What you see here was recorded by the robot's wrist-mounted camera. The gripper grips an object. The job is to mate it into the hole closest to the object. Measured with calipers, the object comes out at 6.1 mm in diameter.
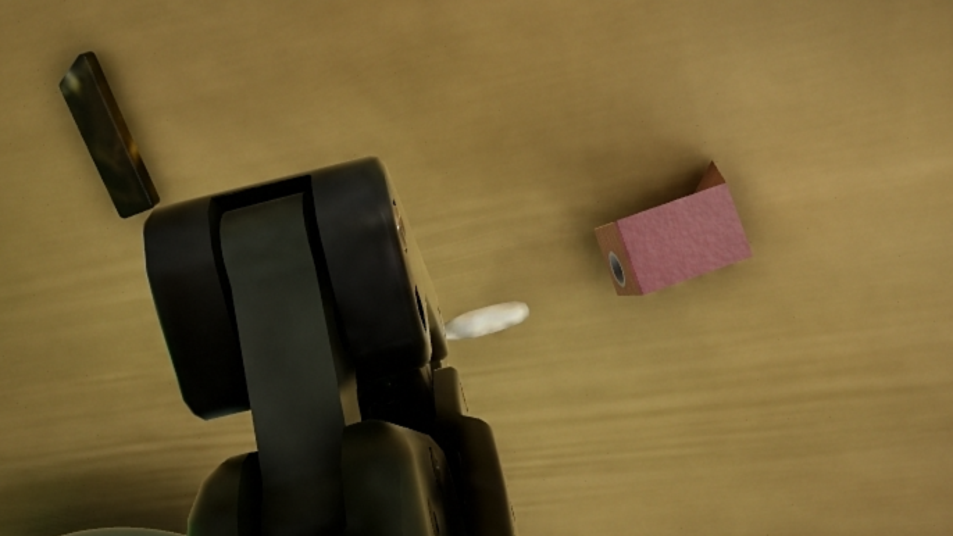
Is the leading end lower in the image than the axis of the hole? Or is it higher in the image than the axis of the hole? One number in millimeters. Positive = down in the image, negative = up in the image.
+2
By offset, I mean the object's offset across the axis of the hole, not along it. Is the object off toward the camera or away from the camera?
toward the camera
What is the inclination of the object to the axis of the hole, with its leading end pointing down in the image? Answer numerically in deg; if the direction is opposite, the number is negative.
+4
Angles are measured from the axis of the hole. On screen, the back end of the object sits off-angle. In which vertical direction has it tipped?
Up
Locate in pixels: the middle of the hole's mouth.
x=616, y=269
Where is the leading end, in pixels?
x=528, y=308
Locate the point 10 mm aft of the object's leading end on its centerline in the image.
x=487, y=320
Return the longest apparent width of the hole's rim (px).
31
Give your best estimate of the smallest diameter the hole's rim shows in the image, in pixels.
8
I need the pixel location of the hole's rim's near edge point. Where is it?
x=620, y=267
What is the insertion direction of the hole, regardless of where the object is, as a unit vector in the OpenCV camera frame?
[0.94, -0.33, 0.07]
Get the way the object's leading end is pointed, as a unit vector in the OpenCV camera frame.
[0.96, -0.27, 0.05]
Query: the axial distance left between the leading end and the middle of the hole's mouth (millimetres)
26
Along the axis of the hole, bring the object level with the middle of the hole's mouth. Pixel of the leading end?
x=629, y=272
